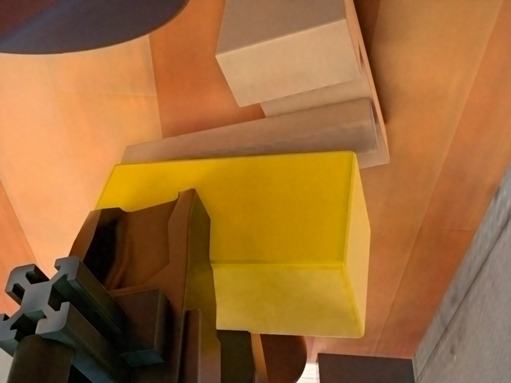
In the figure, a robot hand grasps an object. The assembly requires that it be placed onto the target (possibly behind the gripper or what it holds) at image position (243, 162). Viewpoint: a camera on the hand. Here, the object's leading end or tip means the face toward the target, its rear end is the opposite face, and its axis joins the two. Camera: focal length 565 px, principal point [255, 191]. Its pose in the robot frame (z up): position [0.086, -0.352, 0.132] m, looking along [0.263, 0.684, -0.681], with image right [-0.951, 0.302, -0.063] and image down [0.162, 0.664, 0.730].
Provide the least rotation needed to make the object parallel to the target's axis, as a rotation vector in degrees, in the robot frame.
[2, -7, 0]

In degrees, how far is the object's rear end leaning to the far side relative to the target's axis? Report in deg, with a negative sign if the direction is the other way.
+5

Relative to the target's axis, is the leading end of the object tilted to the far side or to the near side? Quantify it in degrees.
5 degrees to the near side

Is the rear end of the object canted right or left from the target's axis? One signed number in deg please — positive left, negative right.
+6

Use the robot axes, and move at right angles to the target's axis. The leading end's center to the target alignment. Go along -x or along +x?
+x

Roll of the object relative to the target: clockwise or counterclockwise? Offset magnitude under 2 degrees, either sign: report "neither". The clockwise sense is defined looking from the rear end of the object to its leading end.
Clockwise

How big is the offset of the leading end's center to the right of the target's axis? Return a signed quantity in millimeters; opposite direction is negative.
+0.9

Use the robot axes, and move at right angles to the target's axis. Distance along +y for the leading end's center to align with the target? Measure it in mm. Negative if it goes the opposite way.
-0.3

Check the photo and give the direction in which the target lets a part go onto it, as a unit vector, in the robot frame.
[0.00, 0.00, -1.00]

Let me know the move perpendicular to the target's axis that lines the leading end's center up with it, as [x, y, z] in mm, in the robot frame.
[0.8, -0.3, 0.0]
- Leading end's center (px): [243, 196]
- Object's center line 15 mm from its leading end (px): [230, 246]
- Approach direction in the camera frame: [0.06, -0.73, 0.68]
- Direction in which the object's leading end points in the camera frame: [0.18, -0.77, 0.62]
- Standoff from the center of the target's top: 12.1 mm
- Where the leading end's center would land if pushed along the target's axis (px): [246, 162]
